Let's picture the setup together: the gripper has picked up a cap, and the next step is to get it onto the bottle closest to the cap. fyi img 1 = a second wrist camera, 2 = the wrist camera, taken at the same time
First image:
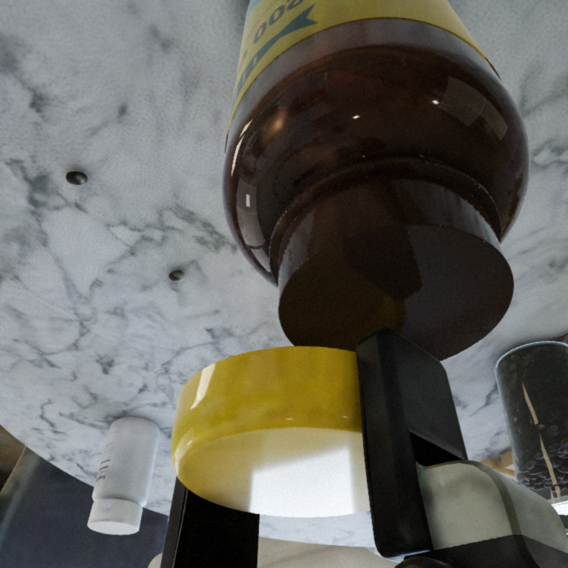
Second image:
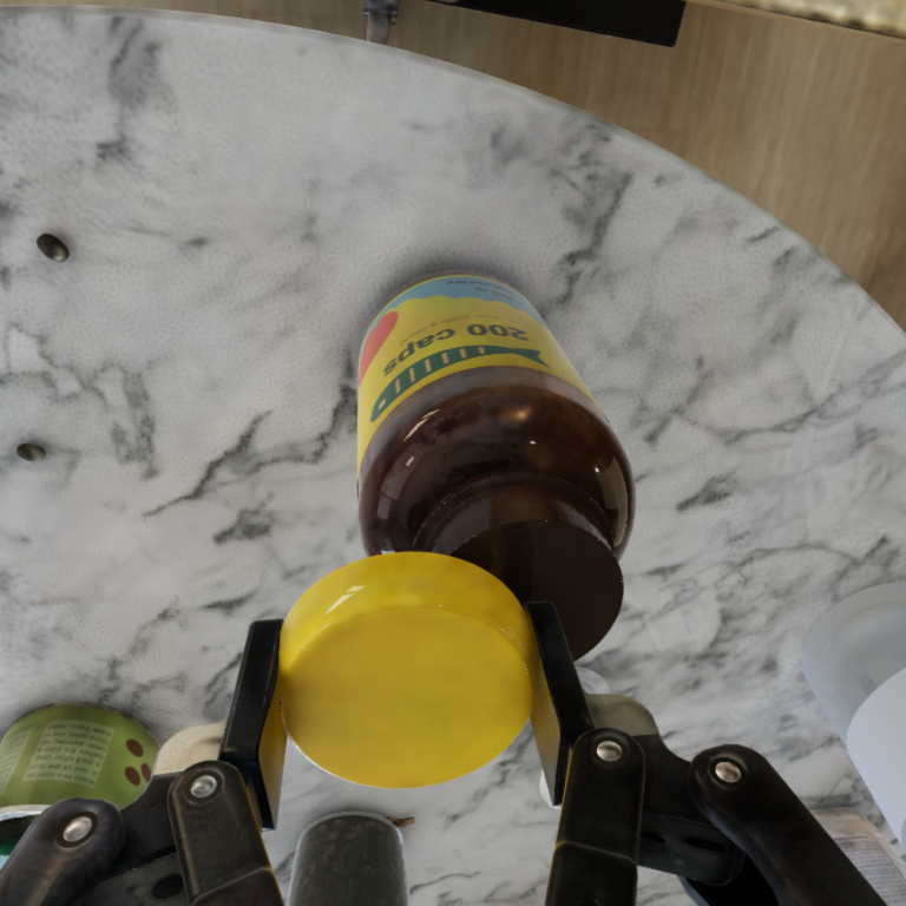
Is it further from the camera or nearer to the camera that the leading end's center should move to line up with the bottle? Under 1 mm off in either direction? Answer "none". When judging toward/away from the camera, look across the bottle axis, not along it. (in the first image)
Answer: nearer

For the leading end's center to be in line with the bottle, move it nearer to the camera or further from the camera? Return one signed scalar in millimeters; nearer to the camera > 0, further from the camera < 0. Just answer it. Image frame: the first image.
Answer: 19.1

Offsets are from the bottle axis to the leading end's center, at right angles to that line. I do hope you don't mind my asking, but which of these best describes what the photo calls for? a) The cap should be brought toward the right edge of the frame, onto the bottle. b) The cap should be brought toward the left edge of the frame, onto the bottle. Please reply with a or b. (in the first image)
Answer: a

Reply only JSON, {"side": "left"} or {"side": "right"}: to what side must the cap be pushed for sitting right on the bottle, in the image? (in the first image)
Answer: {"side": "right"}

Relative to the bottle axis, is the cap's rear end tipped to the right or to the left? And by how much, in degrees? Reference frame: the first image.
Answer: left, 1°

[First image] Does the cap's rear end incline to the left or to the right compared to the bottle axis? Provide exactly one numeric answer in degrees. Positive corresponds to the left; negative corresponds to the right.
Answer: 1
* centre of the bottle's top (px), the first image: (392, 312)
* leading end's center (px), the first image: (300, 414)
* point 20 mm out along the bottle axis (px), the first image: (409, 396)
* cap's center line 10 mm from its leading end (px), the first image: (301, 457)
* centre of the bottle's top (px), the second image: (525, 604)
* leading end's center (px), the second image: (406, 653)
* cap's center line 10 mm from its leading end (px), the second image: (407, 687)
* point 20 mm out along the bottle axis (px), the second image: (542, 665)
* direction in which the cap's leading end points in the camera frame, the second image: [-0.10, -0.47, 0.88]
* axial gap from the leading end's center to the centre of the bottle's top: 12.5 mm
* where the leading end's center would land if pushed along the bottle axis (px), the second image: (403, 616)
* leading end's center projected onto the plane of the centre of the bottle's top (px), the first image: (299, 368)
